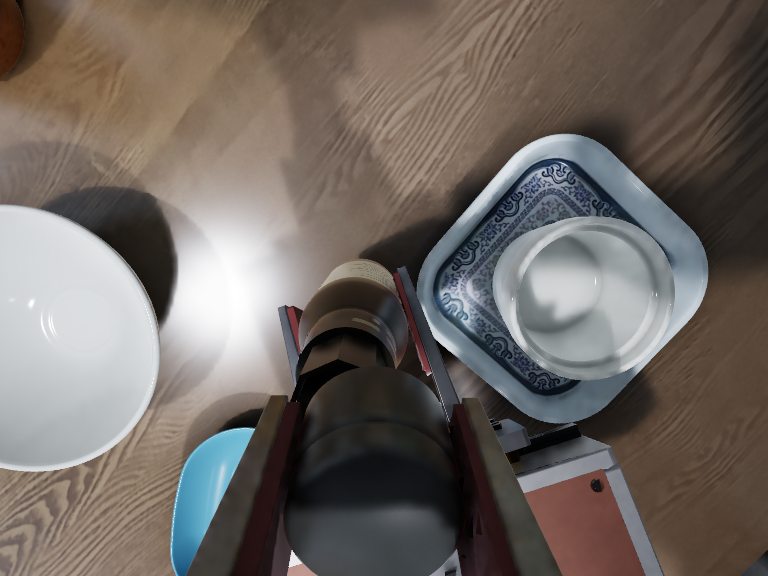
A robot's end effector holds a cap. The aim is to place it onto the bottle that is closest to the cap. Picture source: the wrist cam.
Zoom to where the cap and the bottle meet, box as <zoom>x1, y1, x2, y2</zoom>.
<zoom>200, 246, 530, 576</zoom>
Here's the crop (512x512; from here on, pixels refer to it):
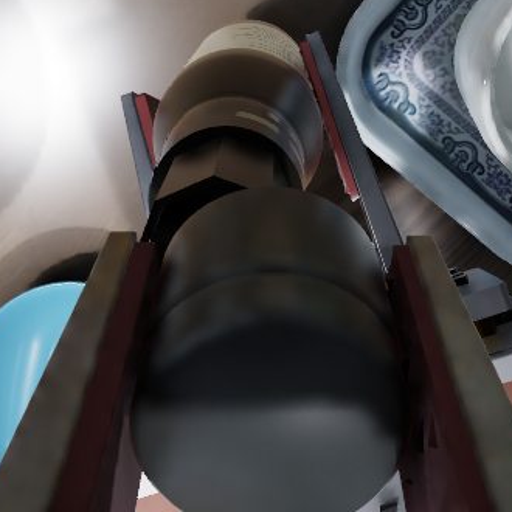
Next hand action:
Swing the cap's rear end 8 degrees closer to the camera, pivoting on its leading end. Shift the cap 8.4 mm left and 1.1 mm farther from the camera. Then slide it straight on.
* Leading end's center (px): [270, 286]
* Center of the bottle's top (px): [216, 254]
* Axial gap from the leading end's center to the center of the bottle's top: 11.7 mm
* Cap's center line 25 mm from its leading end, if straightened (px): [270, 396]
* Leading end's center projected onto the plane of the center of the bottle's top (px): [270, 252]
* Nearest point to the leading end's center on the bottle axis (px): [210, 289]
